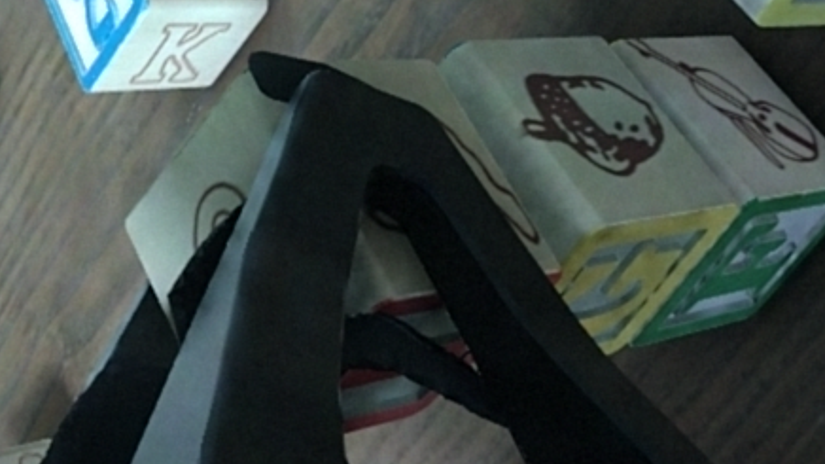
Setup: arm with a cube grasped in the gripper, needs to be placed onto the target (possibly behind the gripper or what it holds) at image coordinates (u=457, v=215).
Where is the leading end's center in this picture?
[430, 236]
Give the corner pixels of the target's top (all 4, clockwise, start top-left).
[450, 41], [591, 234], [465, 392], [344, 199]
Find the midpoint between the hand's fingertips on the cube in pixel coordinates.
[290, 186]
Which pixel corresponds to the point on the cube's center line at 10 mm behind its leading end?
[371, 244]
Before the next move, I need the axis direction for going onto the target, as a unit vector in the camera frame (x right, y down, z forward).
[0.73, 0.02, 0.69]
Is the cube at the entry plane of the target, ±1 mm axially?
No
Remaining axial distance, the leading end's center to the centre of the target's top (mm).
6.6 mm
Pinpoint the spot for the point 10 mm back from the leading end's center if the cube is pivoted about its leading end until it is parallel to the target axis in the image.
[367, 246]
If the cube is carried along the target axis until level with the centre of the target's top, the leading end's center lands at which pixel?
[469, 230]
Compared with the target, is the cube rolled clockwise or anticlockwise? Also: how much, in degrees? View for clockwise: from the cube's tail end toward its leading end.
Clockwise, 5°
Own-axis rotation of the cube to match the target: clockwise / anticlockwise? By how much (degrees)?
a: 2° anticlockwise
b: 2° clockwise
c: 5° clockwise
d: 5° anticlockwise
d
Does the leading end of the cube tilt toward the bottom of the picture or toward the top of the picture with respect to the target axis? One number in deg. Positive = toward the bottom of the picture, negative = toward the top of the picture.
1
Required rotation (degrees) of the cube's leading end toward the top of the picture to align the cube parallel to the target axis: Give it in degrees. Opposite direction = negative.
1
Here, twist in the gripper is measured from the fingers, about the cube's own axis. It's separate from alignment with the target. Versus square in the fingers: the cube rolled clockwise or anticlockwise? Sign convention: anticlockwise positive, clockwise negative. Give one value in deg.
1
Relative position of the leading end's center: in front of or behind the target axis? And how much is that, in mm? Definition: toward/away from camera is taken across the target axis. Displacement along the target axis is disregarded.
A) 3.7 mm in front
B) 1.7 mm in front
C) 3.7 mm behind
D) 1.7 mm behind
B
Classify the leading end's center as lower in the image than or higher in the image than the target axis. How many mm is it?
Lower, 1.9 mm
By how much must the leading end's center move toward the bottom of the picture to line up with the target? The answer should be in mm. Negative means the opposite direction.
-1.9
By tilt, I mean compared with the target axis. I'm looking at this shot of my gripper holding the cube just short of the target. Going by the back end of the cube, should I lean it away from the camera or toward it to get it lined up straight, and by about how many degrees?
Away from the camera, 4°
